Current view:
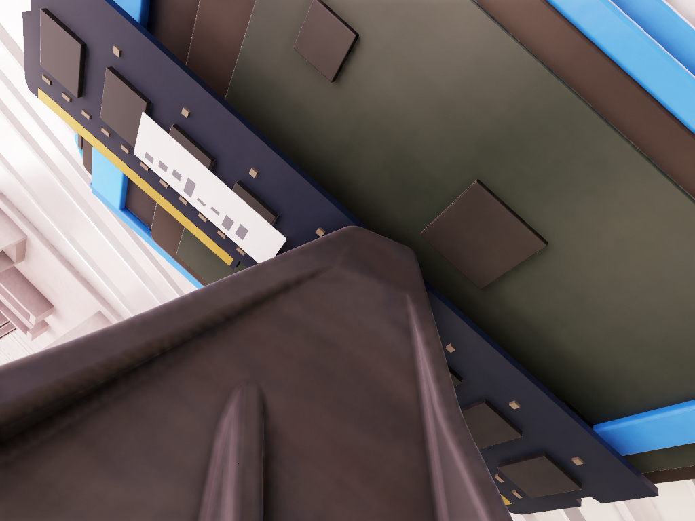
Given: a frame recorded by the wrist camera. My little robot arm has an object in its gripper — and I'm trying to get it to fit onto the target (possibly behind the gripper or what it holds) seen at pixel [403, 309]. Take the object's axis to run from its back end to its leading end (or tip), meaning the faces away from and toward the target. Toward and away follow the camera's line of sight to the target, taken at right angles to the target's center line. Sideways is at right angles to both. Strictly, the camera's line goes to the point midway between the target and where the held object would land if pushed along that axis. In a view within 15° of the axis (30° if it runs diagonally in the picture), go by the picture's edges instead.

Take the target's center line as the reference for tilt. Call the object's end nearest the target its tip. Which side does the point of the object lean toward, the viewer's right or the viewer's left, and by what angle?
The viewer's left, 2°

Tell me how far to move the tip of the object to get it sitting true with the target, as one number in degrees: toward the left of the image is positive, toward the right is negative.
-2°

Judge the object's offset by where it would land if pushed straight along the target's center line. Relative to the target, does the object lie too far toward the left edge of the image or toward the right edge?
It lies too far toward the left edge.

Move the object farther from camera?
Yes

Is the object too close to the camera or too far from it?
Too close

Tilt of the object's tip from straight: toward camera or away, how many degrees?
Away, 3°

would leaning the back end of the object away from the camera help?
yes
